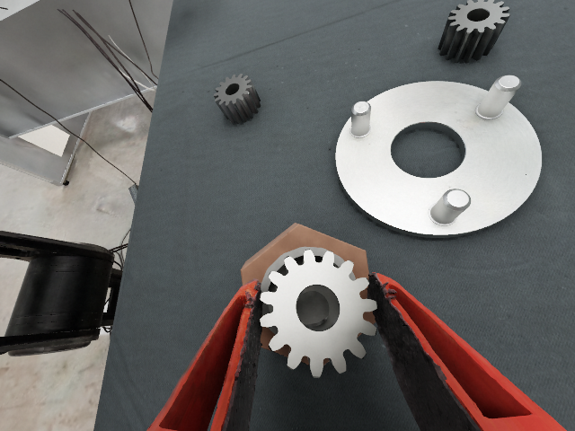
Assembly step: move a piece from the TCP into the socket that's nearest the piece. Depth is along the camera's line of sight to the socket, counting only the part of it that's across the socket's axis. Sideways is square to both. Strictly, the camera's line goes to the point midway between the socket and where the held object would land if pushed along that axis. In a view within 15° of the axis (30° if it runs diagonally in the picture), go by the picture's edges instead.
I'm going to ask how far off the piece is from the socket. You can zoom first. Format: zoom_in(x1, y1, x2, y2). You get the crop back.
zoom_in(210, 250, 390, 430)
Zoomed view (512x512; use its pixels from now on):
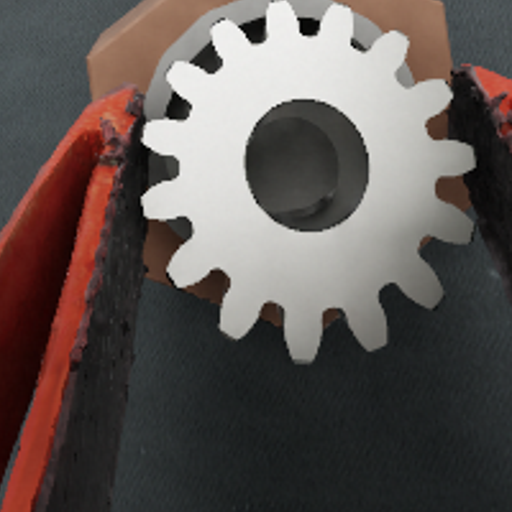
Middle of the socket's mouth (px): [282, 134]
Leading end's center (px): [291, 165]
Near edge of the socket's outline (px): [235, 24]
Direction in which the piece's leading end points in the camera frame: [0.03, 0.38, 0.92]
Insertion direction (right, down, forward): [-0.06, 0.01, 1.00]
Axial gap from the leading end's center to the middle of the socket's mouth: 13.0 mm
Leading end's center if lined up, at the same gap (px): [295, 161]
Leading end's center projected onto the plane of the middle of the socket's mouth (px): [279, 137]
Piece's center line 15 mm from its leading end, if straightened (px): [309, 208]
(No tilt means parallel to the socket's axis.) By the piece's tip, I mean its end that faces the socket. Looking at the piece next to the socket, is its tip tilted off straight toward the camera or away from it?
Its tip is tilted off away from the camera.
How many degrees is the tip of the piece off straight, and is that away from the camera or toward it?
22°, away from the camera
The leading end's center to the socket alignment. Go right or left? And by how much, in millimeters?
0.7 mm right
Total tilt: 23°
